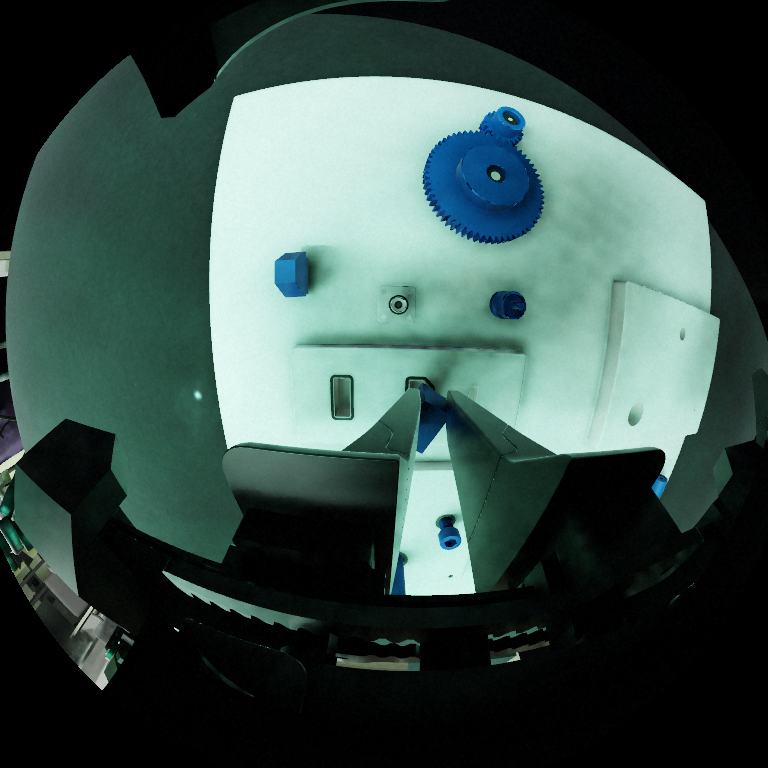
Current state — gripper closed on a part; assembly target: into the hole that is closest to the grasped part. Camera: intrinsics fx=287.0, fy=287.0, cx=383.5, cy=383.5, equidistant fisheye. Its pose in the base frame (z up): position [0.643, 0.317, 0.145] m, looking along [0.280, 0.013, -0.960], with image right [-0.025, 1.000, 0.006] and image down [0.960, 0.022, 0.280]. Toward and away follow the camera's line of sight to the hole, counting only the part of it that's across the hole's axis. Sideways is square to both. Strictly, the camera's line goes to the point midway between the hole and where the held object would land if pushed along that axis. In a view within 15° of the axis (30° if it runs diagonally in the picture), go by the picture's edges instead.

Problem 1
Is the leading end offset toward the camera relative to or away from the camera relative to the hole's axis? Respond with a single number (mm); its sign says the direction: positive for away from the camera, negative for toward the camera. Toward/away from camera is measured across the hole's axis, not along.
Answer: -0.5
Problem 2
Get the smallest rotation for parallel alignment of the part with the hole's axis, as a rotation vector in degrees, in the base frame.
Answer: [-4, -6, 0]
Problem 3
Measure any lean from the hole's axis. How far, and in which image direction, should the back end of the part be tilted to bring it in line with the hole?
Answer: 6° to the right
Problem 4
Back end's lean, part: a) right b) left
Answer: b
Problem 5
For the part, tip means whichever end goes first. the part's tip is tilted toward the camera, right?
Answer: yes
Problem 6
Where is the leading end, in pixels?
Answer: x=420, y=400
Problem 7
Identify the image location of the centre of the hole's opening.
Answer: x=419, y=399
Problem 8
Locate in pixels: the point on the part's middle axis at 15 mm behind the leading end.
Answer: x=421, y=415
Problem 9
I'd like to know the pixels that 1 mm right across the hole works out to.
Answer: 2.1
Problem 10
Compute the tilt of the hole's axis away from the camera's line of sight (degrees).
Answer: 21°
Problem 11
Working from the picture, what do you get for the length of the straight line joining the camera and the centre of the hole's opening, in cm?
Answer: 13.9 cm
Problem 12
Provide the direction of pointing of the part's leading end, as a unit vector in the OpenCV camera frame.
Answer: [0.06, -0.37, 0.93]
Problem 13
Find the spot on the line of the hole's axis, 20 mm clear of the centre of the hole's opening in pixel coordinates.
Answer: x=425, y=415
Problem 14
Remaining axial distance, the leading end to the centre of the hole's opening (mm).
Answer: 2.9 mm
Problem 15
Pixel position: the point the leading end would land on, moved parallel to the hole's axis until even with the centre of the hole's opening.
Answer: x=419, y=398
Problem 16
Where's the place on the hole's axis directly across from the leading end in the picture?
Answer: x=420, y=401
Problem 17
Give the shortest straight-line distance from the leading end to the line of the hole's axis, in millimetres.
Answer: 0.5 mm
